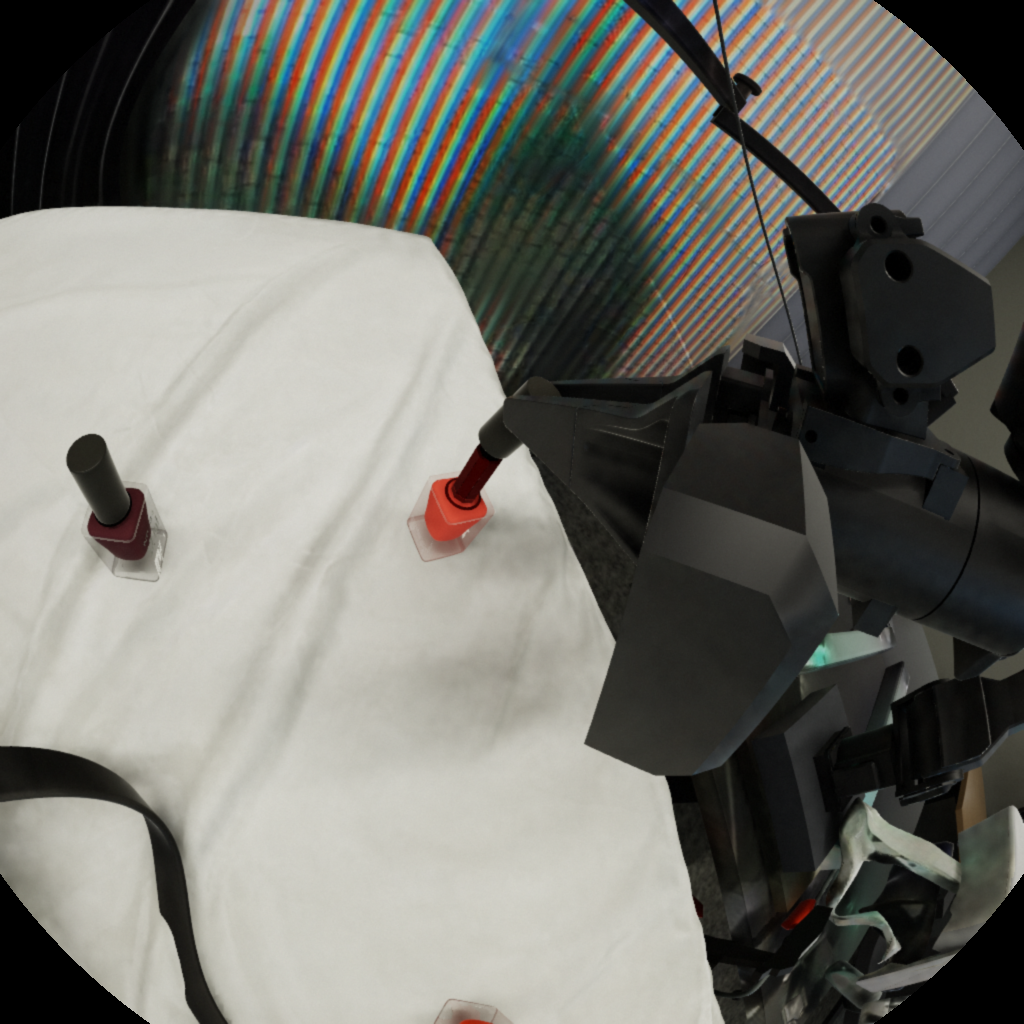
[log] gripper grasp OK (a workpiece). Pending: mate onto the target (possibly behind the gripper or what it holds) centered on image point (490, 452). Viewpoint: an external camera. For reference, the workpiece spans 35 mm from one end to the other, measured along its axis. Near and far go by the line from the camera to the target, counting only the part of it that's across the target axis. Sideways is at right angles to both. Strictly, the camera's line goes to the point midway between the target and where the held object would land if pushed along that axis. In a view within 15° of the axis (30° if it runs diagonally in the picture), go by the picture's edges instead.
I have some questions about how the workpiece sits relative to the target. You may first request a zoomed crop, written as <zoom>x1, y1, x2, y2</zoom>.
<zoom>440, 340, 600, 500</zoom>
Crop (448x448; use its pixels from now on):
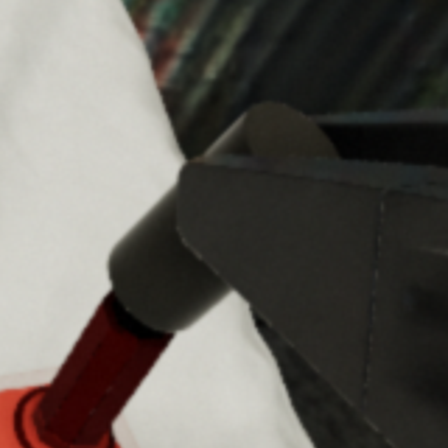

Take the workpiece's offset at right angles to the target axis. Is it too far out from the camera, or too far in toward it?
Too far out from the camera, 3.4 mm.

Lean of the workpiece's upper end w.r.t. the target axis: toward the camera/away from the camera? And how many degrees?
1.4° toward

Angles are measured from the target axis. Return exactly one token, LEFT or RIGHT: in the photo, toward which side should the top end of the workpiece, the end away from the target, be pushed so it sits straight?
LEFT

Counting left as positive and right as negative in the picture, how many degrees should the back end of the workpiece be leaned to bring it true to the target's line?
9.7°
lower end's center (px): (154, 284)
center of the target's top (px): (141, 314)
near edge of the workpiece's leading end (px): (132, 317)
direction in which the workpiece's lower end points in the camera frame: [-0.56, 0.39, 0.73]
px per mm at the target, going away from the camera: 4.6
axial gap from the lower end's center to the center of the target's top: 3.6 mm
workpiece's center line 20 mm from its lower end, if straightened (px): (214, 194)
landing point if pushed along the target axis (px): (145, 298)
